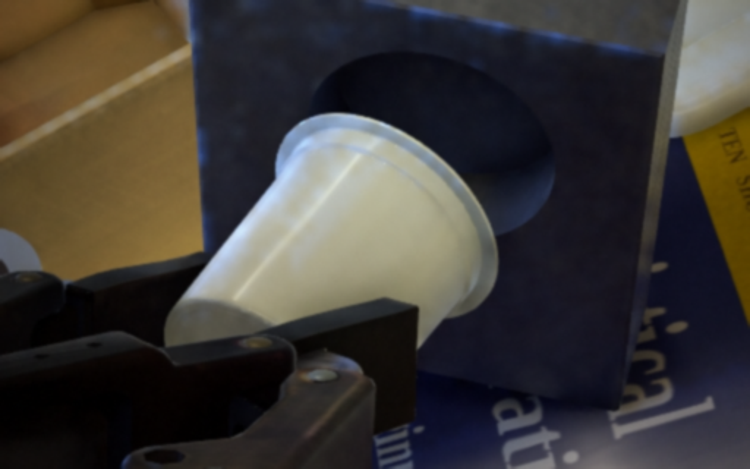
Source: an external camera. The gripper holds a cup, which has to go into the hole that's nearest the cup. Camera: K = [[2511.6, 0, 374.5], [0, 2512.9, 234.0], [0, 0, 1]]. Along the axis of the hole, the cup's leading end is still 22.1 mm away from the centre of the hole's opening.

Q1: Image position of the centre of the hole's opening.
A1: (429, 149)
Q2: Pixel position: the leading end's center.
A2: (386, 217)
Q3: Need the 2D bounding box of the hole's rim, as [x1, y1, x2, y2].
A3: [306, 51, 554, 240]
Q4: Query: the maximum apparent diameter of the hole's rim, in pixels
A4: 256
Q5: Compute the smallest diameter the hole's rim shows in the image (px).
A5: 177
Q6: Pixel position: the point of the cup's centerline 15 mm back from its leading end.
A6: (344, 268)
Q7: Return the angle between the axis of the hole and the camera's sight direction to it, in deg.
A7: 47
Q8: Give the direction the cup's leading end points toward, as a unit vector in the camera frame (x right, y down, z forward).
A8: [0.51, -0.62, 0.59]
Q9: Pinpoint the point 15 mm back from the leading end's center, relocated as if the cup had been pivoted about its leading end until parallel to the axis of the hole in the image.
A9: (364, 275)
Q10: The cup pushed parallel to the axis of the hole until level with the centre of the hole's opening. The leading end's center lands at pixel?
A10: (415, 135)
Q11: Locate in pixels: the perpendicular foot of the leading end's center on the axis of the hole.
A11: (400, 230)
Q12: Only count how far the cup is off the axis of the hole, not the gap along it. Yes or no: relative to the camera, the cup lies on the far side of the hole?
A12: No
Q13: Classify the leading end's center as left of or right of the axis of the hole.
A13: left
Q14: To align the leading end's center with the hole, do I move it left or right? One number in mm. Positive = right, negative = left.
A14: 3
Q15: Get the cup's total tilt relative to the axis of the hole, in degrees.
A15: 16
